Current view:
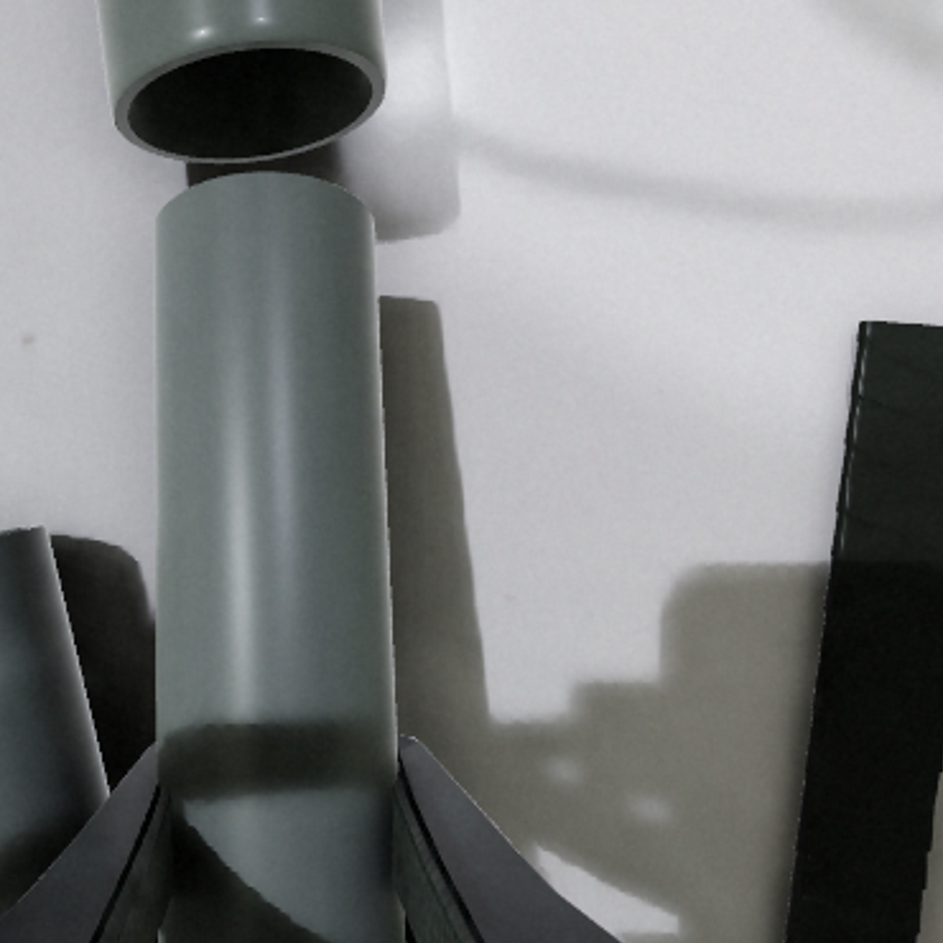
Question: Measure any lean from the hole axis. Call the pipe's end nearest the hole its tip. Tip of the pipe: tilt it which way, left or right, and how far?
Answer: 5° to the left
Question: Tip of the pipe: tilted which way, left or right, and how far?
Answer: 5° to the right
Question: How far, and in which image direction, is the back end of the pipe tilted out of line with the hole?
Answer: 5° to the left
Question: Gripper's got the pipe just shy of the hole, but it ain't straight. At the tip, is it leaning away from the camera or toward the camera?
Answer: Away
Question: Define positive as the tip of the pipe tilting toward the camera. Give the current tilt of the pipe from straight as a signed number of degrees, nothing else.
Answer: -13
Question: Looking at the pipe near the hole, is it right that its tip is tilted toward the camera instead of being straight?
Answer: No
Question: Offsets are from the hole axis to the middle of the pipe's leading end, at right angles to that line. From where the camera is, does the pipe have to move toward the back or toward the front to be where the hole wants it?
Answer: front
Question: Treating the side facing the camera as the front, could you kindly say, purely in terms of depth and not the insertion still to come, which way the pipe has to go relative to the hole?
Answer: Toward the front
